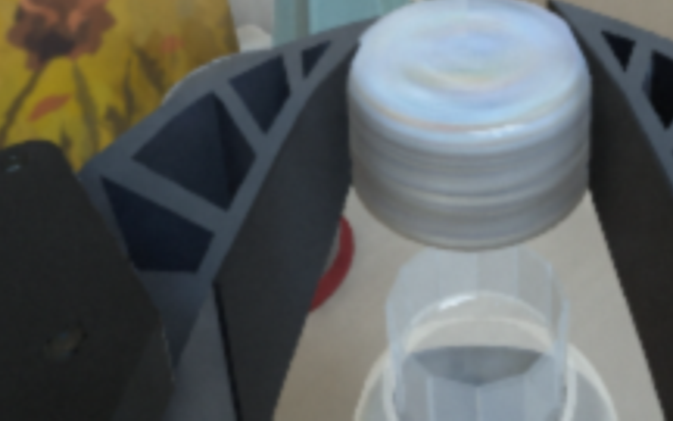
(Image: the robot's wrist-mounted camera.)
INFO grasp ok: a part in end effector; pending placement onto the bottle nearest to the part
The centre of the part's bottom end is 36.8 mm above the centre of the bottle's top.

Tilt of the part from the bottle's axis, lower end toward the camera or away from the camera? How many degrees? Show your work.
If it were straight, the part would be seen about 52° from end-on
It's seen about 48° from end-on
Its rear end leans 52 - 48 = 4° toward the camera, so its lower end points away from the camera
=> 4° away
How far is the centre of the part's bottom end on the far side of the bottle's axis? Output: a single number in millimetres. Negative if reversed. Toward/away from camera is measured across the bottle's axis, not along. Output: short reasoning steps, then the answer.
Lower end at (471, 152), bottle at (476, 302)
Gap along the axis ≈ 36.8 mm
Pushed straight on, it lands at (477, 314)
Its miss has a component of 12.3 px toward the camera
Scale that way ≈ 4.63 px/mm
Offset = 12.3 / 4.63 = 2.7 mm
=> -2.7
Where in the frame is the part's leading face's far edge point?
(468, 79)
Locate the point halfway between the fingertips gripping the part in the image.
(468, 35)
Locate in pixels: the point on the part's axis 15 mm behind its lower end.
(469, 79)
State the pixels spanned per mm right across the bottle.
5.2
